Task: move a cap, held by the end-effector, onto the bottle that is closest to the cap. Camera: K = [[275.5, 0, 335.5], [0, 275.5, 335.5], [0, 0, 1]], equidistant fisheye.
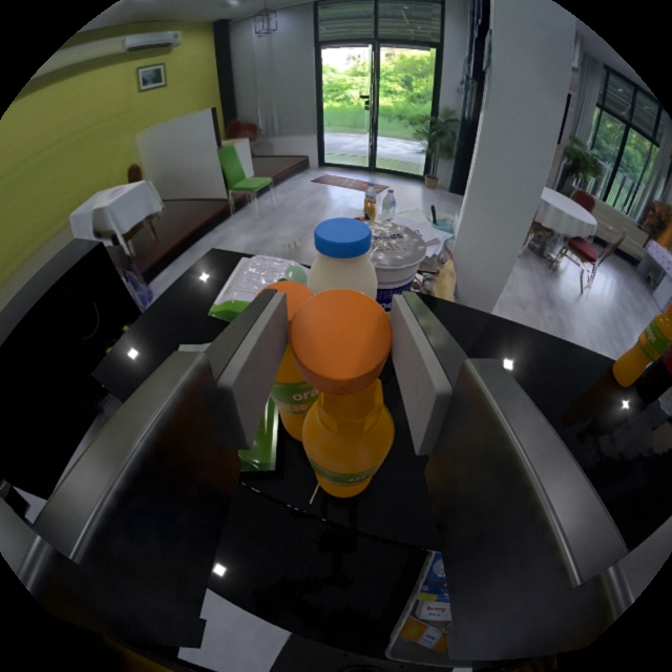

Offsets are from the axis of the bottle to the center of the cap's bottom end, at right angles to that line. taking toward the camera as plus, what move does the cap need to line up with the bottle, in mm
+8 mm

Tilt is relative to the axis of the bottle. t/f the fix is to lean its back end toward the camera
false

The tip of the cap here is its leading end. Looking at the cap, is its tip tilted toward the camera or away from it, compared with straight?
away
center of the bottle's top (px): (350, 392)
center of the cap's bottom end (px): (340, 352)
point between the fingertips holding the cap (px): (338, 317)
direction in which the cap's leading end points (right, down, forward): [0.00, 0.44, 0.90]
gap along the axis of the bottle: 16 mm
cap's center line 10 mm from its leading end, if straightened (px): (340, 334)
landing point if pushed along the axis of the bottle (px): (340, 375)
